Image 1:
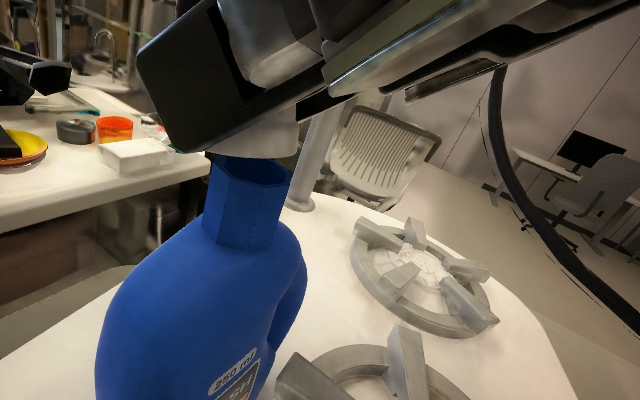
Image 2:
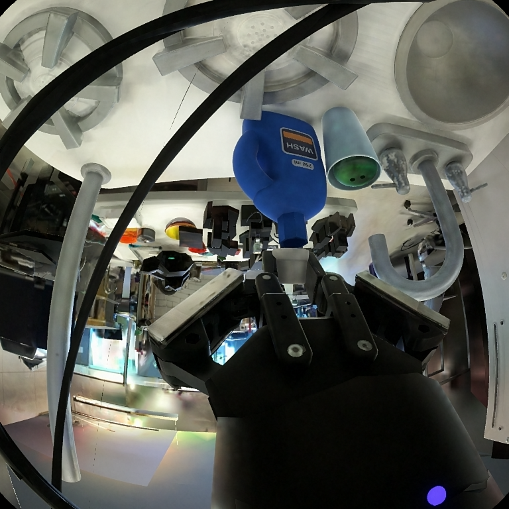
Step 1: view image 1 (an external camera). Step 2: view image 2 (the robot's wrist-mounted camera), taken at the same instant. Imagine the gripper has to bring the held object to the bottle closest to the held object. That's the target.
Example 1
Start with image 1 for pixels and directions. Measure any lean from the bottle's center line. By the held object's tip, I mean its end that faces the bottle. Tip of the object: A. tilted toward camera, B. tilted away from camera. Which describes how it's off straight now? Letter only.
A

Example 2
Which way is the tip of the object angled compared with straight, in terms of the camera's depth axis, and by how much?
Toward the camera, 9°

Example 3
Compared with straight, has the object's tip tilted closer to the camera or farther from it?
Closer to the camera.

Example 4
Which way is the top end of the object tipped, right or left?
It's tipped left.

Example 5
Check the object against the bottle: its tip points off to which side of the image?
Right

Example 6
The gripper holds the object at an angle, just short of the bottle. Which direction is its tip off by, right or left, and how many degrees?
Right, 11 degrees

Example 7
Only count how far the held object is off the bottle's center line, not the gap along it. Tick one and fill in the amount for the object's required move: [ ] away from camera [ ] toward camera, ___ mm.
Toward camera, 3.6 mm

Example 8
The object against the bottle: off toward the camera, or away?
away

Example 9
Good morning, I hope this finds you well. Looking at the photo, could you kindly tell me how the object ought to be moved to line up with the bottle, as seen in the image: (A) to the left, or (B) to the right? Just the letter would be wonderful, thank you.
B
